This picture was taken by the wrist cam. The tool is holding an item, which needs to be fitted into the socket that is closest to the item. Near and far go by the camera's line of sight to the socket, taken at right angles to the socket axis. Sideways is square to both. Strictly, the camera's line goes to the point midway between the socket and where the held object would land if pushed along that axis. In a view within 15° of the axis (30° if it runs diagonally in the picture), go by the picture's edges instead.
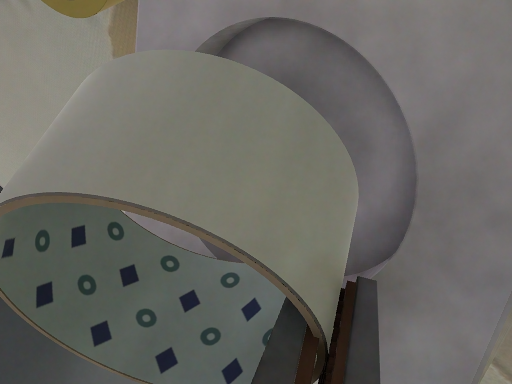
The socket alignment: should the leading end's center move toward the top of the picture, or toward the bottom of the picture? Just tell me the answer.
down
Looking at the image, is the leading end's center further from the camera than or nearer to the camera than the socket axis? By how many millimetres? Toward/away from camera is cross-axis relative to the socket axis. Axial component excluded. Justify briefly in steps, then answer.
Leading end at [209, 177], socket at [274, 167]
Gap along the axis ≈ 24.8 mm
Pushed straight in, it lands at [257, 153]
Its miss has a component of 9.2 px further from the camera
Scale that way ≈ 2.7 px/mm
Offset = 9.2 / 2.7 = 3.4 mm
Final answer: further, 3.4 mm
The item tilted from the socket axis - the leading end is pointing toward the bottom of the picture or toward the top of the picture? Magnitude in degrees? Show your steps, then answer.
Leading end at [209, 177]
30 mm back along its center line: [169, 267]
If it were straight, that would be at [130, 214]
The difference has a component of 65.2 px toward the bottom of the picture
At about 4.29 px/mm, that's 65.2 / 4.29 = 15.2 mm
Its back end leans asin(15.2 / 30) = 30° that way, so its leading end points toward the top of the picture
Final answer: up, 30°
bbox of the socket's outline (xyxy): [165, 16, 416, 298]
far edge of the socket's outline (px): [182, 212]
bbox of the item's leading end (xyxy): [68, 48, 358, 267]
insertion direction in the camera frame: [0.53, -0.31, 0.79]
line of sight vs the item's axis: 51°
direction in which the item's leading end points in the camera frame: [0.26, -0.73, 0.64]
